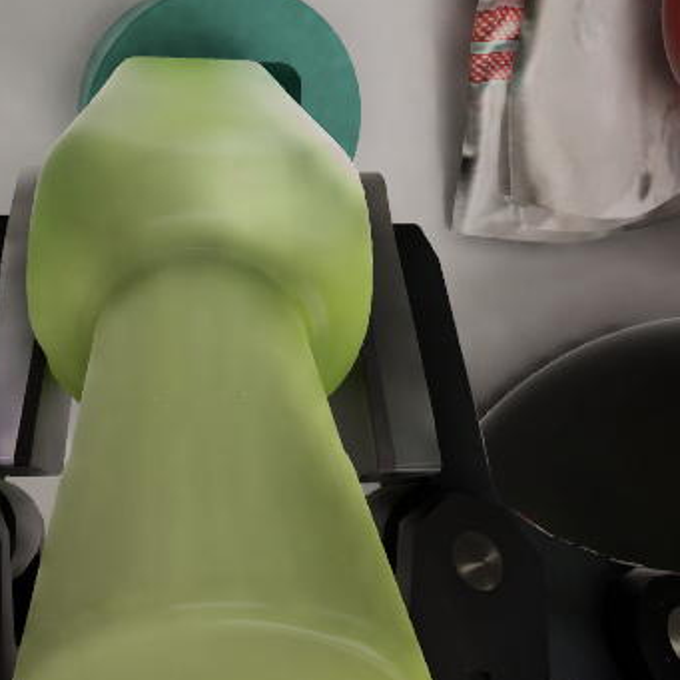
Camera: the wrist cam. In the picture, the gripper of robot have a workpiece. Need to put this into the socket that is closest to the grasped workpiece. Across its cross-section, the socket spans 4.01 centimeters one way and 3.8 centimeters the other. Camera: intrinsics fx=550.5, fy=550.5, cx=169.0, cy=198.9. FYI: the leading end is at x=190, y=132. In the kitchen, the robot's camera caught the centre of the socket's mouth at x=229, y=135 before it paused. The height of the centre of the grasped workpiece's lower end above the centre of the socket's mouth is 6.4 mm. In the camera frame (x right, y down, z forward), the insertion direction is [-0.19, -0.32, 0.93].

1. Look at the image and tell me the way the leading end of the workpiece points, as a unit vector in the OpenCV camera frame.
[0.02, -0.37, 0.93]
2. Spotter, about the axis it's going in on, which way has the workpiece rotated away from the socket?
Clockwise
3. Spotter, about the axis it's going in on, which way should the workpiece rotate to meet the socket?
Counterclockwise
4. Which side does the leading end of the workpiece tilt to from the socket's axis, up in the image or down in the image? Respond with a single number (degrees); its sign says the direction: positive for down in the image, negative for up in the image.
-3.0
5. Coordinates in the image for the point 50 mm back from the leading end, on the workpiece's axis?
x=196, y=210
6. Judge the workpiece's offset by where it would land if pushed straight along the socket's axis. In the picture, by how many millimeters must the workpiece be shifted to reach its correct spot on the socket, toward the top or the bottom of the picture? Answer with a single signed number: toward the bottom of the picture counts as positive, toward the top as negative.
+2.5 mm
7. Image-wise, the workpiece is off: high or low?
High
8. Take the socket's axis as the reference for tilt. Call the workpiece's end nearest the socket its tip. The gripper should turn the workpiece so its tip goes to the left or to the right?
So the tip goes to the left.
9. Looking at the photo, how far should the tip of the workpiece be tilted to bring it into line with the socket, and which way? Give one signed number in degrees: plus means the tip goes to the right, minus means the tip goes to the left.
-11.9°
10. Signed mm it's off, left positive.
12.1 mm
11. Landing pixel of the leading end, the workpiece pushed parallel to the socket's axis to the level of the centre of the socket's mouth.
x=184, y=127
